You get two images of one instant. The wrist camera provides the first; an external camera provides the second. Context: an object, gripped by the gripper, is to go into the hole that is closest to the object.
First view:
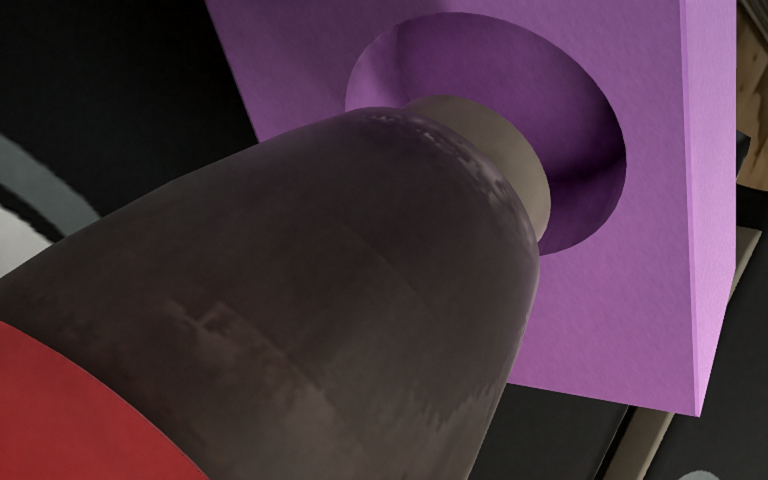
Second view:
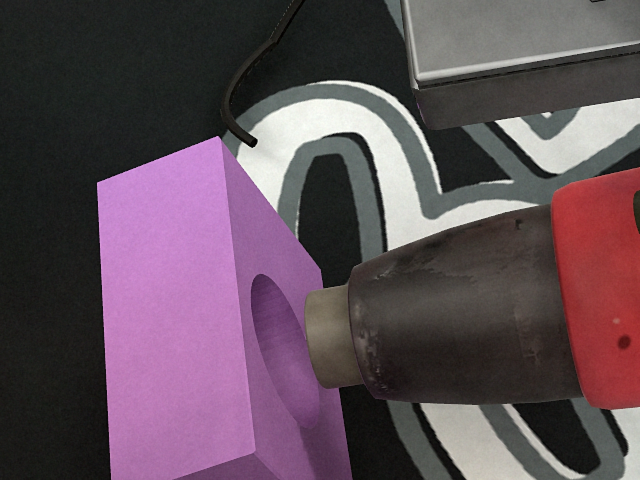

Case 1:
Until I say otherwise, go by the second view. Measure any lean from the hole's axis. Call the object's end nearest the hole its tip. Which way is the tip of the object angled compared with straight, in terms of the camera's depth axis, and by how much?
Toward the camera, 2°
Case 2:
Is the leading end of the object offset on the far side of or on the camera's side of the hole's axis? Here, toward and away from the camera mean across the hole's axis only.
camera's side
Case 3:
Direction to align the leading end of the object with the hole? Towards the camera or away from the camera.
away
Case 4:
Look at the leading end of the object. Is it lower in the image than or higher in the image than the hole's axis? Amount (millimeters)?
0.1 mm lower
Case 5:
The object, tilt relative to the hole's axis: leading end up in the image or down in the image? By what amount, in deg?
10° up
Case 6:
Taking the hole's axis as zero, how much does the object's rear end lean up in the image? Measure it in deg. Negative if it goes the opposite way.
-10
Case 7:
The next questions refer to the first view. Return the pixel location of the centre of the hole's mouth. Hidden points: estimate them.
[478, 146]
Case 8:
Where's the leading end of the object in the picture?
[465, 179]
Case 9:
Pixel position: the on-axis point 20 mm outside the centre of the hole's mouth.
[436, 216]
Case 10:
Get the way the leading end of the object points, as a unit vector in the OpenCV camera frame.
[0.54, -0.54, 0.65]
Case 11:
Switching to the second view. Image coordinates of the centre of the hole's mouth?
[286, 350]
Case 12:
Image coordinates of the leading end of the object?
[317, 340]
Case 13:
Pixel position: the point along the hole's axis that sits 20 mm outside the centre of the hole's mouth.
[342, 331]
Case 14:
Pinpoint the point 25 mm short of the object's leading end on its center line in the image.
[393, 327]
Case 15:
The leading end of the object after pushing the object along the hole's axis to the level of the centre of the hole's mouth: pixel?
[283, 351]
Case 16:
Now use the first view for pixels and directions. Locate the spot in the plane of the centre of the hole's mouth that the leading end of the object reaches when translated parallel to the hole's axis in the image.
[488, 138]
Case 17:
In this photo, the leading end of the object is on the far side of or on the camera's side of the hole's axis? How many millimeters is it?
2.9 mm to the camera's side
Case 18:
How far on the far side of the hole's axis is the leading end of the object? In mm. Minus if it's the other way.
-2.9
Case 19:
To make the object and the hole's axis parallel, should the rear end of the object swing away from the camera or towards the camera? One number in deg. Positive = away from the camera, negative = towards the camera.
1
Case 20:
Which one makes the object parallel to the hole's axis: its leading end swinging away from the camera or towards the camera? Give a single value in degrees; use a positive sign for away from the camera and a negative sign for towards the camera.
-1
